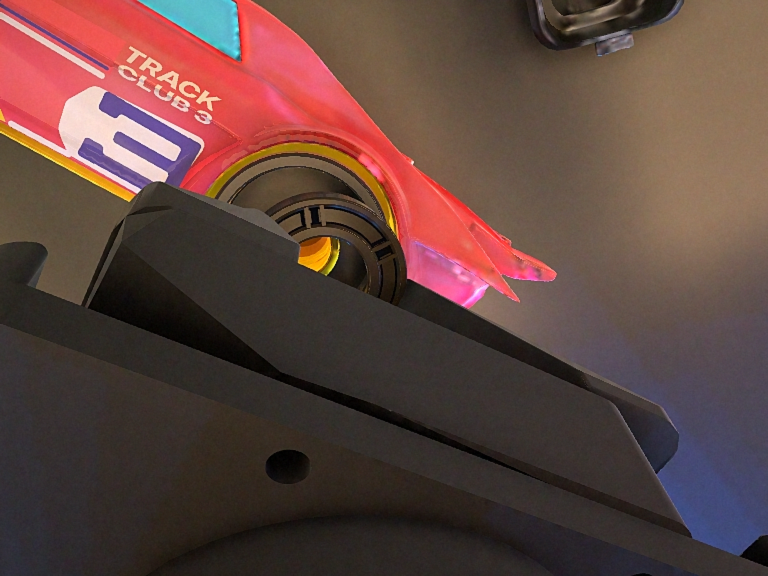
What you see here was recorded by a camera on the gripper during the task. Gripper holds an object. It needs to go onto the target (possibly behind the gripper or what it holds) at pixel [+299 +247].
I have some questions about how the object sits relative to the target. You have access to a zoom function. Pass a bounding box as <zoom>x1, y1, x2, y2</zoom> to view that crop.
<zoom>170, 100, 440, 370</zoom>
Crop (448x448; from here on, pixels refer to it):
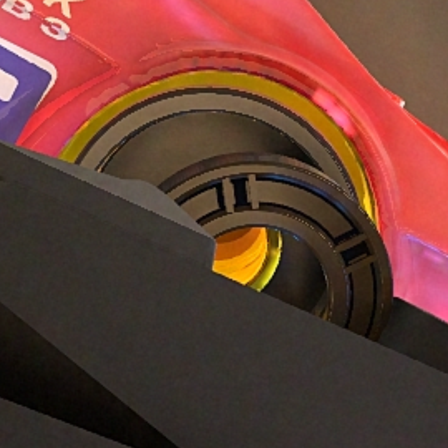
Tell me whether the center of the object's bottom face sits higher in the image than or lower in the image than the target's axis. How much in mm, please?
3.8 mm lower
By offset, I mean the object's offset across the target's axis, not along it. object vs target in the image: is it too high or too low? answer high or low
low
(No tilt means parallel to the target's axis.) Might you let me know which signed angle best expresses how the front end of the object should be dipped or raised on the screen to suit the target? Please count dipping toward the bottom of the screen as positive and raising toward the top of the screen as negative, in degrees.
+4°
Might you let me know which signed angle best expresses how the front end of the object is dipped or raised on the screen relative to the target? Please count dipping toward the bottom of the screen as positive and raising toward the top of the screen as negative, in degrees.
-4°
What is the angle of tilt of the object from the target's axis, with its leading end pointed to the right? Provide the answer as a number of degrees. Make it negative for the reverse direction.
-6
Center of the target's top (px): (214,244)
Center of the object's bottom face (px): (248,284)
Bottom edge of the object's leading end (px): (249,408)
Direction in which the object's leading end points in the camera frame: [-0.20, -0.31, 0.93]
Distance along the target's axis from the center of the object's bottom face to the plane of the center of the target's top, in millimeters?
Hard to tell from nearly end-on: roughly 1 to 20 mm. A side view would help.
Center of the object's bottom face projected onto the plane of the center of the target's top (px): (247,268)
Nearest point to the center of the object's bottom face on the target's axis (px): (213,258)
